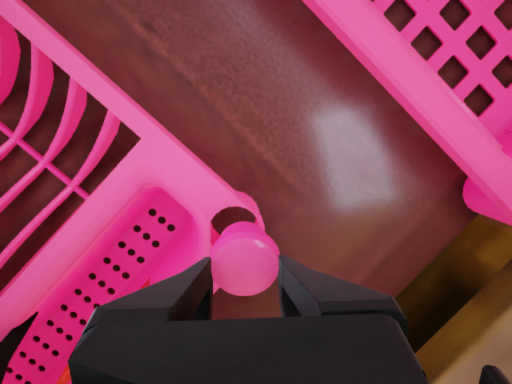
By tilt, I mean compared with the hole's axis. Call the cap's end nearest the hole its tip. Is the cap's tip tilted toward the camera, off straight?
Yes.
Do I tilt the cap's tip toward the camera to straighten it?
No.
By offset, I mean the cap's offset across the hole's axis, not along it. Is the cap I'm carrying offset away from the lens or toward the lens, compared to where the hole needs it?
It's offset away from the lens.
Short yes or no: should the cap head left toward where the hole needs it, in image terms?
Yes
